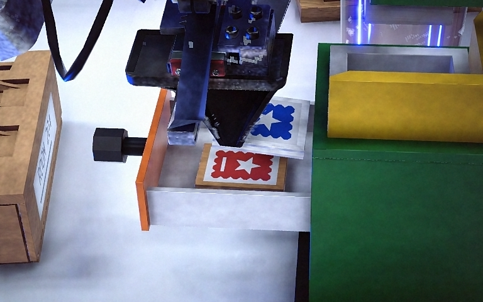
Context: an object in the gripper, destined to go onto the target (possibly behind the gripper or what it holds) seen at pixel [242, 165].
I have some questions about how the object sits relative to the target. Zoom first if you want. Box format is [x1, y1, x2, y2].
[120, 0, 370, 250]
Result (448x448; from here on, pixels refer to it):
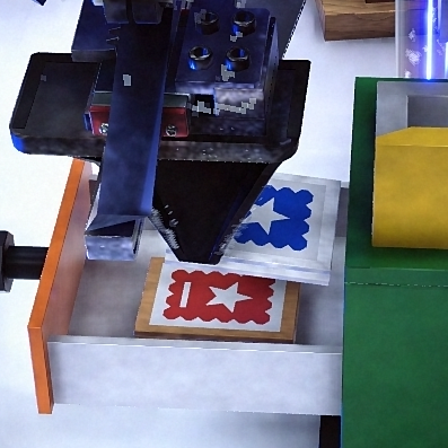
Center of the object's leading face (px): (253, 229)
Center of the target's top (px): (219, 297)
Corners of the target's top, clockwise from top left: (151, 255), (303, 264), (292, 340), (132, 330)
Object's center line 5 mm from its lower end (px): (254, 216)
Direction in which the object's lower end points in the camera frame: [-0.05, 0.65, 0.76]
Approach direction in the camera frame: [0.03, 0.78, 0.62]
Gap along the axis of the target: 22 mm
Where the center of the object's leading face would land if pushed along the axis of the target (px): (254, 296)
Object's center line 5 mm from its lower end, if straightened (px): (253, 213)

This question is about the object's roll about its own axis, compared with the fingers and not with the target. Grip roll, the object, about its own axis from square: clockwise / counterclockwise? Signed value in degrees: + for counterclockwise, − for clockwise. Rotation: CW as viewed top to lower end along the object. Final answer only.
-1

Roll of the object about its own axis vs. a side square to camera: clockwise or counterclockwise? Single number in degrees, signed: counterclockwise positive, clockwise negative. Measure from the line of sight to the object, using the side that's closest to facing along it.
-2

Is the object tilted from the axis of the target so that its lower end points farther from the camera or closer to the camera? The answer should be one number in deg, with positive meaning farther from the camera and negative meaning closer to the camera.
11

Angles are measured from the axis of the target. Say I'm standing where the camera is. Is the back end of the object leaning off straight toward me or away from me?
Toward

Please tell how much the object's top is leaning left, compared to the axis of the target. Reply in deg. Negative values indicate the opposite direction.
-4

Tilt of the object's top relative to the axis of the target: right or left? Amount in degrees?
4° right
